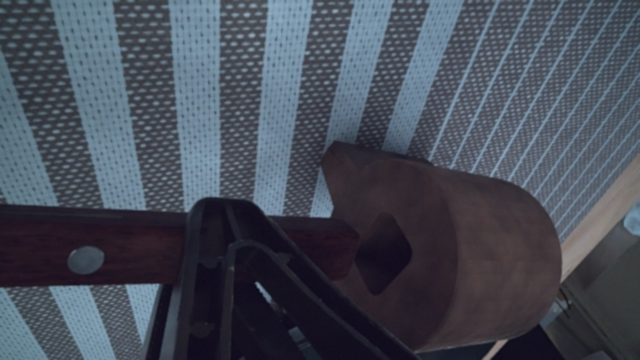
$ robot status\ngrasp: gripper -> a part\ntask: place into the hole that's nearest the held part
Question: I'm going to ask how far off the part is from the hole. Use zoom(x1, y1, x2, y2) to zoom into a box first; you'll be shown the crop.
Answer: zoom(300, 160, 480, 340)
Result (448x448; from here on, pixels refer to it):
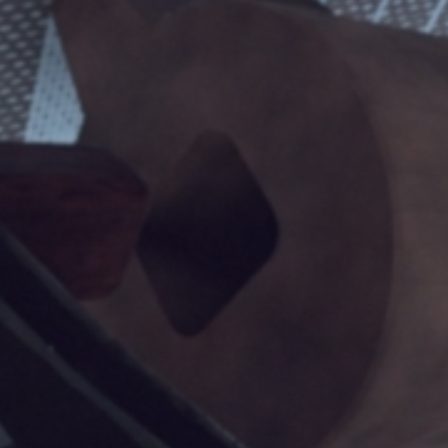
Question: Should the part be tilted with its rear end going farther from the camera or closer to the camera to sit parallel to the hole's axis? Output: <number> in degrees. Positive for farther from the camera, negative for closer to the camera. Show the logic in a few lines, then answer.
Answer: Leading end at (114, 222)
10 mm back along its center line: (38, 221)
If it were straight, that would be at (37, 219)
The difference has a component of 0.2 px closer to the camera
At about 5.67 px/mm, that's 0.2 / 5.67 = 0.0 mm
Its rear end leans asin(0.0 / 10) = 0° that way
Final answer: 0
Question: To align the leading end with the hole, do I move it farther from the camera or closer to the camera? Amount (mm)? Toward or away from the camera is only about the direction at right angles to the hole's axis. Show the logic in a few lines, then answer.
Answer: Leading end at (114, 222), hole at (199, 232)
Gap along the axis ≈ 9.3 mm
Pushed straight in, it lands at (180, 224)
Its miss has a component of 19.7 px farther from the camera
Scale that way ≈ 6.21 px/mm
Offset = 19.7 / 6.21 = 3.2 mm
Final answer: 3.2 mm closer
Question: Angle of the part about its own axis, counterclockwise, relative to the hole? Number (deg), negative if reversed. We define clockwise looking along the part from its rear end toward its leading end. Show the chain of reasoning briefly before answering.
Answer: Across its leading end, its midline runs from (94, 278) to (136, 163)
Matched to the hole, that would run from (83, 262) to (148, 179)
So it's rolled about 21° counterclockwise
Final answer: +21
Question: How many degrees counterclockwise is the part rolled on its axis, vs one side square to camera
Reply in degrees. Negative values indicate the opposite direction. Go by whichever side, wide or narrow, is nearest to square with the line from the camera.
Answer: -29
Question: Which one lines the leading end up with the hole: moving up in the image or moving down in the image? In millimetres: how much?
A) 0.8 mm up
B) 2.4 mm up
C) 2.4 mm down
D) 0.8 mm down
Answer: D
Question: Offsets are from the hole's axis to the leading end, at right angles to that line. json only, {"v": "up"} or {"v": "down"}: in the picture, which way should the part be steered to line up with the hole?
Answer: {"v": "down"}
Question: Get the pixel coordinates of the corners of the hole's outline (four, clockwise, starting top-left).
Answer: (216, 113), (290, 236), (182, 352), (123, 229)
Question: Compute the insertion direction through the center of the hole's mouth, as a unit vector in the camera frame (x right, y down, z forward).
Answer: [0.81, 0.11, 0.57]
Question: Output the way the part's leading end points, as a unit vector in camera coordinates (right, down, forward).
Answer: [0.81, 0.10, 0.58]
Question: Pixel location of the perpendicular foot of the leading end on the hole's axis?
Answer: (133, 230)
